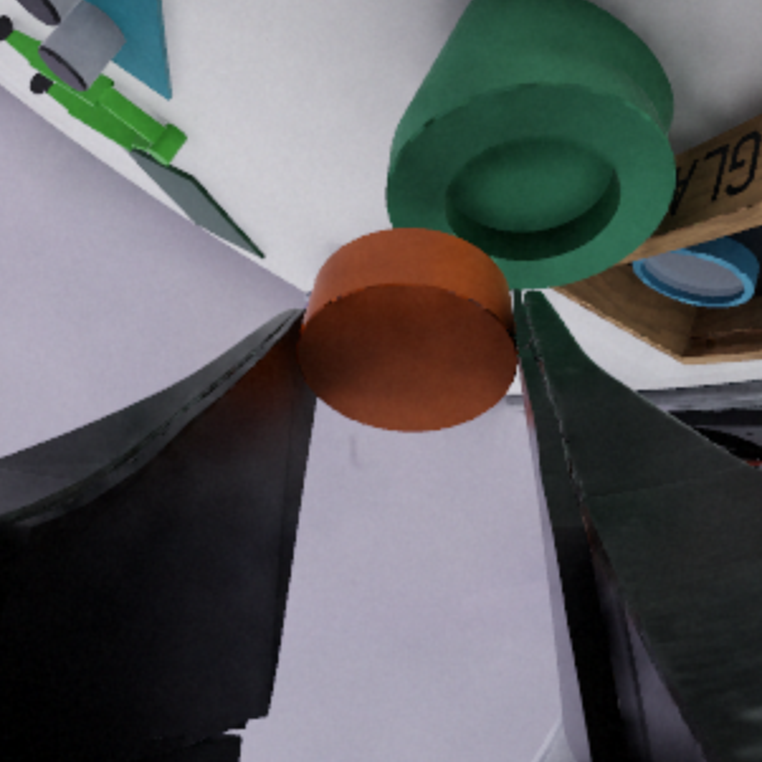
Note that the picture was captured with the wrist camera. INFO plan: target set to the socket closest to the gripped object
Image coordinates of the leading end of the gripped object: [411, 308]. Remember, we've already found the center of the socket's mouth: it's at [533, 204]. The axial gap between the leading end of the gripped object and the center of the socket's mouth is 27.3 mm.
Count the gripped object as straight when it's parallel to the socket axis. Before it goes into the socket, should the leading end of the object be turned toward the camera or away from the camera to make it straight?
toward
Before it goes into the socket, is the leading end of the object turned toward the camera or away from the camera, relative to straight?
away
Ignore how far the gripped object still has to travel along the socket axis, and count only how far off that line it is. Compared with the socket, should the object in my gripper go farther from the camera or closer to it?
It should go farther from the camera.
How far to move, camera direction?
3 mm away from the camera.
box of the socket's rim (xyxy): [444, 136, 620, 260]
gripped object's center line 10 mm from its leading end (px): [408, 346]
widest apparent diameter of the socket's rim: 177 px
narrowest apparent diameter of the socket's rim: 122 px
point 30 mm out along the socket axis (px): [546, 324]
